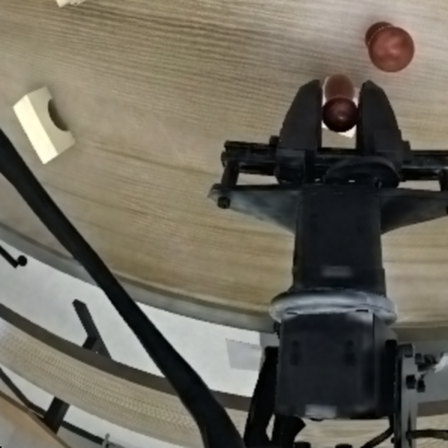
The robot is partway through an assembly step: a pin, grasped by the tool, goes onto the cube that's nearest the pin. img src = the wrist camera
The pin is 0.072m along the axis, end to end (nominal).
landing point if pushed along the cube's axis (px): [339, 84]
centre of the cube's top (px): [339, 113]
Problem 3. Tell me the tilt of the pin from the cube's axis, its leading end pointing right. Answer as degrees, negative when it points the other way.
0
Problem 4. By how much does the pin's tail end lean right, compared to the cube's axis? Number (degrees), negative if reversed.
0
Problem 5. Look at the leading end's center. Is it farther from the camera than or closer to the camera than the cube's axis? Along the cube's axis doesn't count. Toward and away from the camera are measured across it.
closer
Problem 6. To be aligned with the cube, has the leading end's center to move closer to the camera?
no
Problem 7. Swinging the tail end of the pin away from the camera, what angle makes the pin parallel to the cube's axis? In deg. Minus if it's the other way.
3
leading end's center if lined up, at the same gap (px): [339, 114]
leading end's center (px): [339, 85]
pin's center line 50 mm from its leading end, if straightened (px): [340, 110]
